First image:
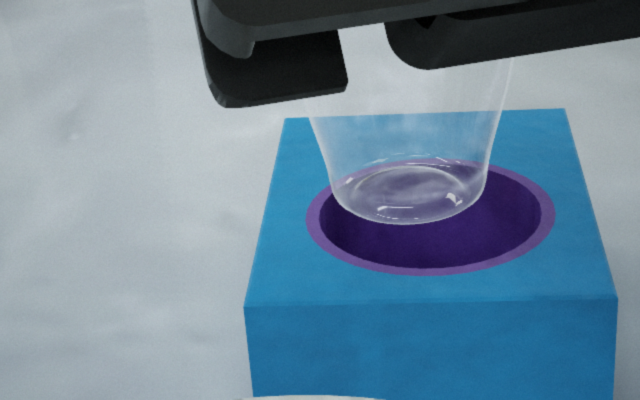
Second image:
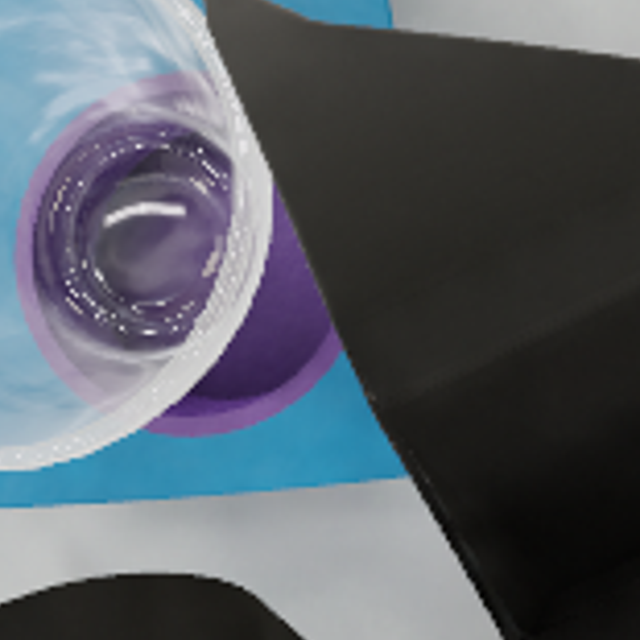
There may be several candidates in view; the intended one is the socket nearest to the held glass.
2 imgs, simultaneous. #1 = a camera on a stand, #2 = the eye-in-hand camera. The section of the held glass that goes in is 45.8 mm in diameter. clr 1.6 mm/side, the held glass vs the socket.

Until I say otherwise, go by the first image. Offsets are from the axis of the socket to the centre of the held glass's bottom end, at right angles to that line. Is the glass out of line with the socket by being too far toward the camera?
No

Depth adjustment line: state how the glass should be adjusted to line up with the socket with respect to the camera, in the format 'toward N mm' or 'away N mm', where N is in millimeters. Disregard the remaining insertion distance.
toward 2.6 mm

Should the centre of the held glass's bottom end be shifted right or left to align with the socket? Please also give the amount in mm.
Right, 4.5 mm
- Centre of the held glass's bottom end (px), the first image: (408, 195)
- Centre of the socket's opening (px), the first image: (429, 212)
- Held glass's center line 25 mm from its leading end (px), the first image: (404, 90)
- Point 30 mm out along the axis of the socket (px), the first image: (425, 86)
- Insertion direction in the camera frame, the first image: [0.07, 0.89, 0.46]
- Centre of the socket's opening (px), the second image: (185, 252)
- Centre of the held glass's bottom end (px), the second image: (148, 238)
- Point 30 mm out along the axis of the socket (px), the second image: (126, 237)
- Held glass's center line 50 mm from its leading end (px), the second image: (12, 196)
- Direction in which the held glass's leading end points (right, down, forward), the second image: [0.33, 0.08, 0.94]
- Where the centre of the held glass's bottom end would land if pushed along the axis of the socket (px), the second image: (154, 239)
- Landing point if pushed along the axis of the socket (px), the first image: (409, 207)

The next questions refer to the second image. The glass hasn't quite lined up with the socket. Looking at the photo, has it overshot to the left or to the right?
It has overshot to the left.
